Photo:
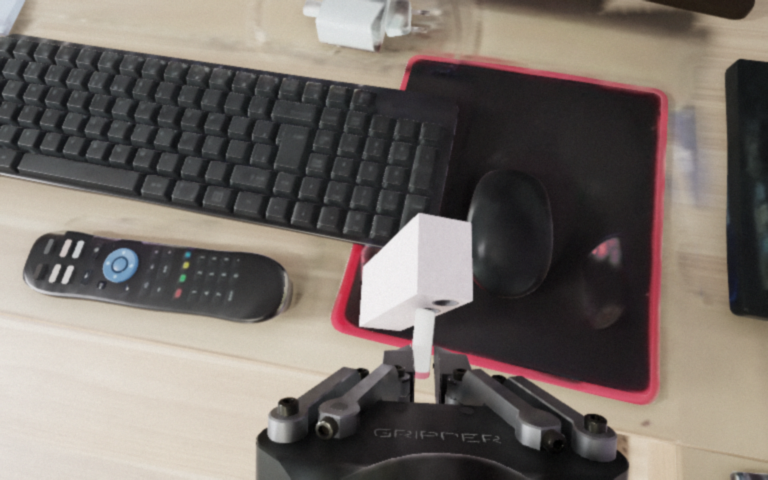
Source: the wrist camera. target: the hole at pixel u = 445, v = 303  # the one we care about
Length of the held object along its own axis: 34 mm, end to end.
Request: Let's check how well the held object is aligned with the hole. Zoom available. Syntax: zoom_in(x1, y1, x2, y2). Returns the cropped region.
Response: zoom_in(360, 260, 490, 390)
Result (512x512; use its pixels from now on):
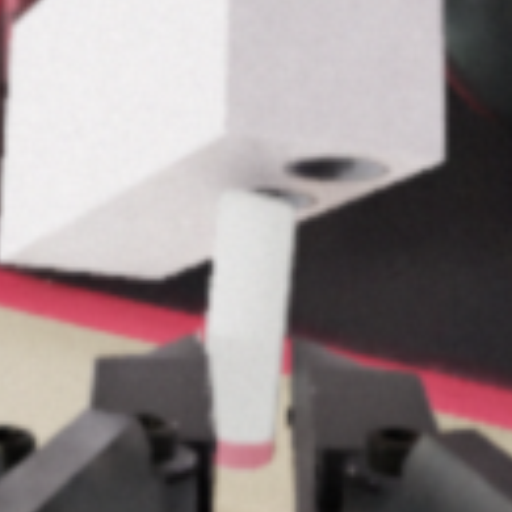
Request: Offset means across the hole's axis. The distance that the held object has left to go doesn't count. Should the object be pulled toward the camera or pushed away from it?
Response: pulled
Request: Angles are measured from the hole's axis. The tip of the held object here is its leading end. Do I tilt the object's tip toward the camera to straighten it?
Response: No.
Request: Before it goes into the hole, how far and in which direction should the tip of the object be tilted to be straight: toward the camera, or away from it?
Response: 14.8° away from the camera
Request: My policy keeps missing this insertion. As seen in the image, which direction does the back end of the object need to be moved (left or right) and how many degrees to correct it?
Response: Right, 5.3 degrees
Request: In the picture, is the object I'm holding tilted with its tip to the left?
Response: No
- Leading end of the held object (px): [259, 193]
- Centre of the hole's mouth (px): [336, 169]
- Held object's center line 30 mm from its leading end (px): [234, 432]
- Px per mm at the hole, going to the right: 8.1
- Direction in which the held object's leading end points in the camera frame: [0.11, -0.99, 0.10]
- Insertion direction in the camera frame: [0.05, -0.93, 0.36]
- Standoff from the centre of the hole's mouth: 1.9 mm
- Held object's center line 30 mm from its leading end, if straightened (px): [255, 436]
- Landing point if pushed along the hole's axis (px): [259, 179]
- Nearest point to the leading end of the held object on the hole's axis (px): [336, 184]
